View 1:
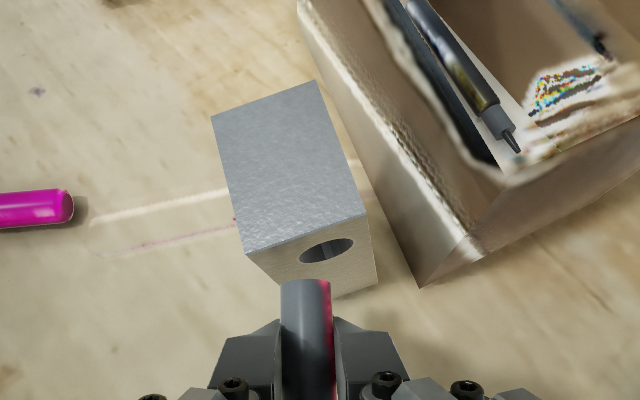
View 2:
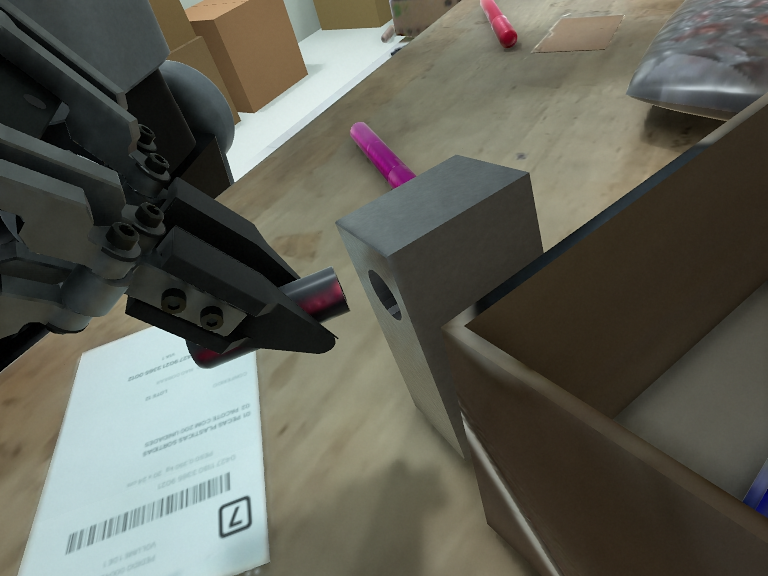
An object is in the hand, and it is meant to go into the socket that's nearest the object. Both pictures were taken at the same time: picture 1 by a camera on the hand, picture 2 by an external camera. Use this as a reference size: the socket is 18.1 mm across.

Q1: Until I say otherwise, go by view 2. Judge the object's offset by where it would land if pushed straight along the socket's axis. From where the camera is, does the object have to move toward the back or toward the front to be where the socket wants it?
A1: front

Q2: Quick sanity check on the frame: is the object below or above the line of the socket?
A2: Above

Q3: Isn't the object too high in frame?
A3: Yes

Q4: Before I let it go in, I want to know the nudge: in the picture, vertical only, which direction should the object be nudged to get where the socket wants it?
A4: Down

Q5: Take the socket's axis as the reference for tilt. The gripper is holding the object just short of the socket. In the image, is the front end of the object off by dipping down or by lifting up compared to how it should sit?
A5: down

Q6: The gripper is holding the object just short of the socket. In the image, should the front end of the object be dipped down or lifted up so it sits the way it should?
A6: up

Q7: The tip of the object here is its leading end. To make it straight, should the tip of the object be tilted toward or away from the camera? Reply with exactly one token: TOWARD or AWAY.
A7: AWAY

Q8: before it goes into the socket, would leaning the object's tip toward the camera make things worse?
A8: yes

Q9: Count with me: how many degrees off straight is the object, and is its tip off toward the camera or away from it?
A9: 12 degrees, toward the camera.
